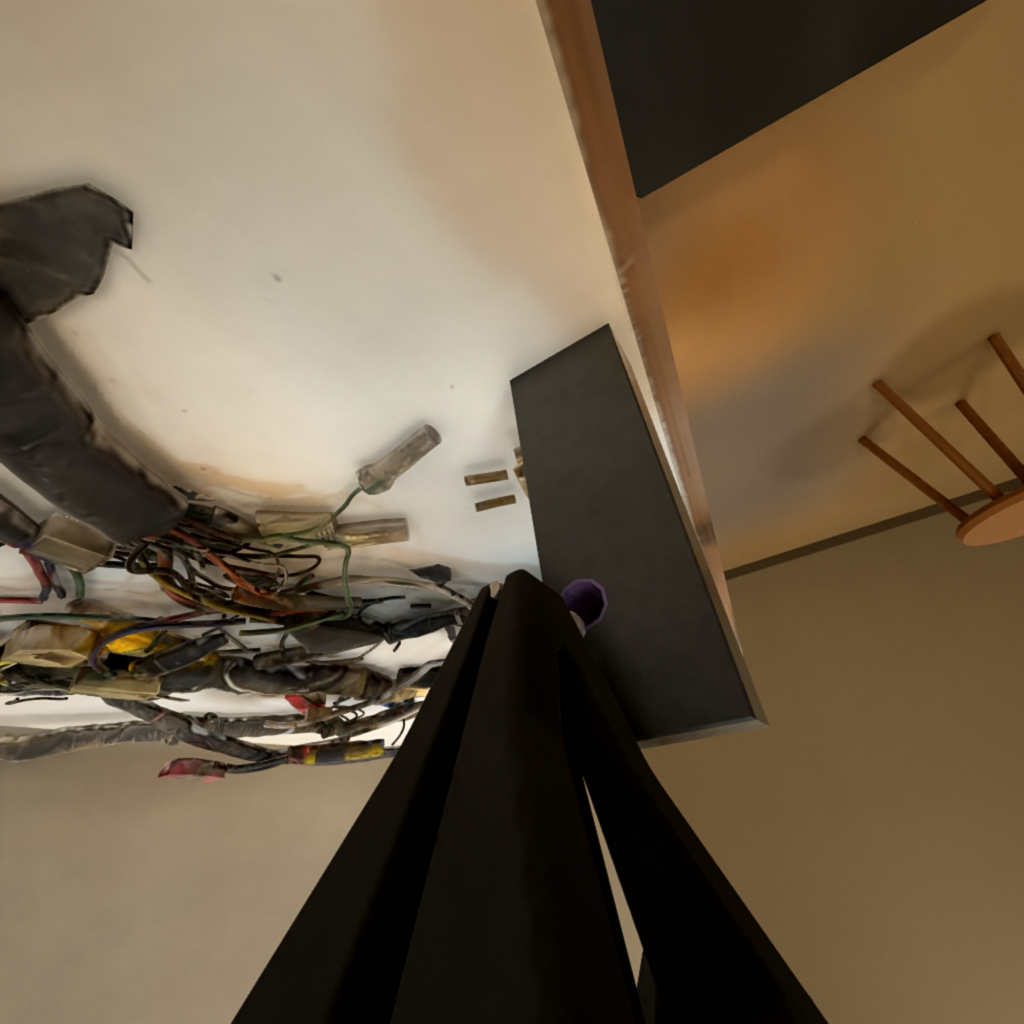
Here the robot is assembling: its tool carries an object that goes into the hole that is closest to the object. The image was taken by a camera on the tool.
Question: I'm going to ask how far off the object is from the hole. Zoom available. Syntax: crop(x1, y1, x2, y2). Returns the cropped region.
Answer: crop(460, 560, 630, 730)
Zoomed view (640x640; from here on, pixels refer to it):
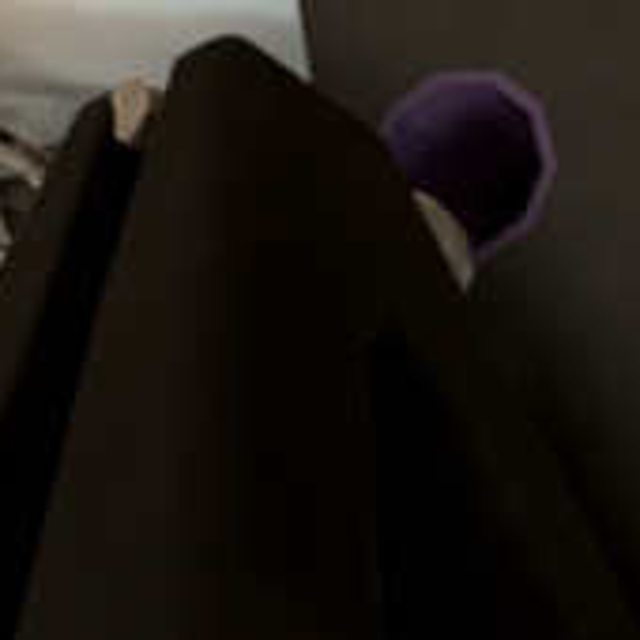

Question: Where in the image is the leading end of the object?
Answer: (445, 270)

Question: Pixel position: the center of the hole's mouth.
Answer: (458, 164)

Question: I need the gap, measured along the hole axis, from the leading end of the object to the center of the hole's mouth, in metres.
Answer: 0.0027 m

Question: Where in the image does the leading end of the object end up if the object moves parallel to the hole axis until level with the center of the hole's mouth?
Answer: (465, 280)

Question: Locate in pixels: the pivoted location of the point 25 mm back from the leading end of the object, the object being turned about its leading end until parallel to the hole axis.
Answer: (216, 154)

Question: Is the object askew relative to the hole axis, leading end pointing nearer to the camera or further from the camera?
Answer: Nearer

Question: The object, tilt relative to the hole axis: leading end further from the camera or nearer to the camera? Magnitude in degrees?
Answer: Nearer, 12°

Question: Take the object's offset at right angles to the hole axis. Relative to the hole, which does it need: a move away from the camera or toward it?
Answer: away

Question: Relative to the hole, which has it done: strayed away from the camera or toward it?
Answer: toward

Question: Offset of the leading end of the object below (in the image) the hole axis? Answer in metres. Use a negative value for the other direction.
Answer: 0.0057
